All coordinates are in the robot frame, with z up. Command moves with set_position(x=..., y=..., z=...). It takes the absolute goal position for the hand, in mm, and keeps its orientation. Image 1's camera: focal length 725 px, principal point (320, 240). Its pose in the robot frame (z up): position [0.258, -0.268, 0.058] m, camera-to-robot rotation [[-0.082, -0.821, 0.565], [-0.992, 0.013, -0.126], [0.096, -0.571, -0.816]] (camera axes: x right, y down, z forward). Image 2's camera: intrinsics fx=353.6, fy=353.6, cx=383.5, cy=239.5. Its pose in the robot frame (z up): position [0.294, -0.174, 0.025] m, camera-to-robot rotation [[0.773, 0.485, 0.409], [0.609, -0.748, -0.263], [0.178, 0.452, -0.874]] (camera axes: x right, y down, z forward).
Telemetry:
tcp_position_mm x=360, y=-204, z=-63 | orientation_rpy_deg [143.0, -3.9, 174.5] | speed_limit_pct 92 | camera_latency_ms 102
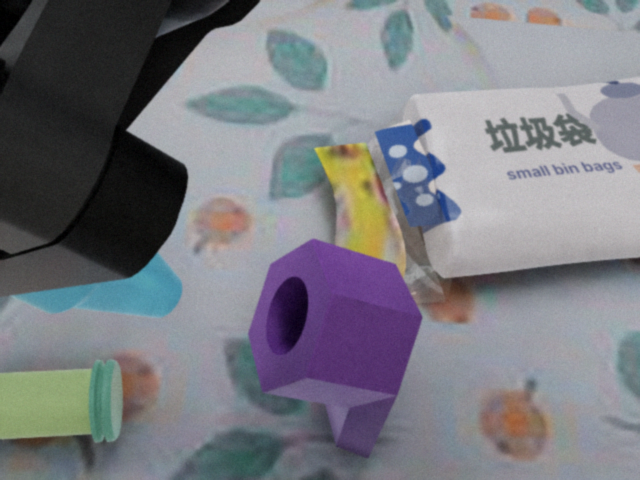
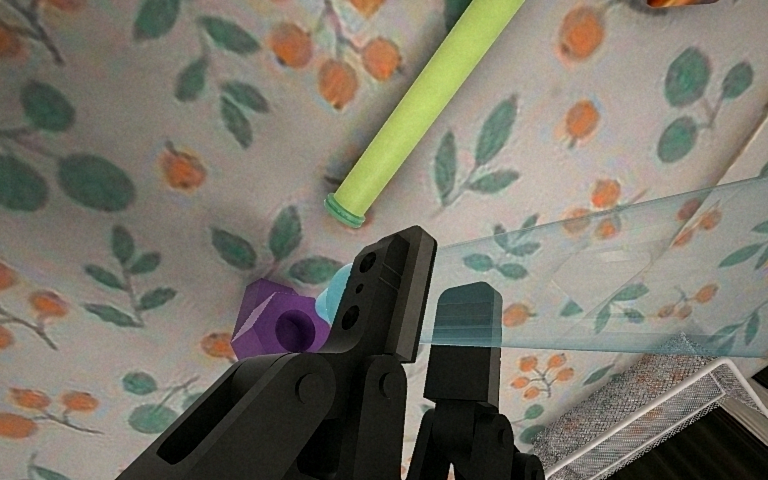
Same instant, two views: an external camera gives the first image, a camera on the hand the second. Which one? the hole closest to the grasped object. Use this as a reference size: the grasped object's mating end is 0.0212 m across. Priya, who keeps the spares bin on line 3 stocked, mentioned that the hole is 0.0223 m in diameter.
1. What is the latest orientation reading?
[143.0, -3.9, 174.5]
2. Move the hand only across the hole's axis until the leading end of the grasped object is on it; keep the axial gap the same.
set_position(x=363, y=-204, z=-63)
